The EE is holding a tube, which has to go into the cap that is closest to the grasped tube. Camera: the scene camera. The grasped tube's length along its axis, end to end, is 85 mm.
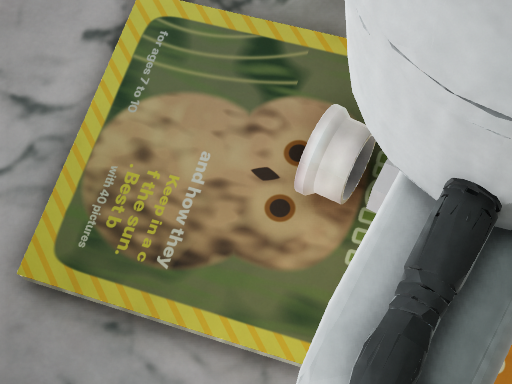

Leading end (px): (382, 178)
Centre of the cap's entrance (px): (359, 167)
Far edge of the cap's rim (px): (364, 169)
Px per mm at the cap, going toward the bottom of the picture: 2.9
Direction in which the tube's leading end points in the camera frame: [-0.87, -0.42, 0.25]
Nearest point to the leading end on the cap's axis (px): (387, 180)
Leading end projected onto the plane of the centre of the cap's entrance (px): (352, 165)
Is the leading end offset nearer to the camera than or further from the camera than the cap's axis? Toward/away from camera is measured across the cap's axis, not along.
Nearer
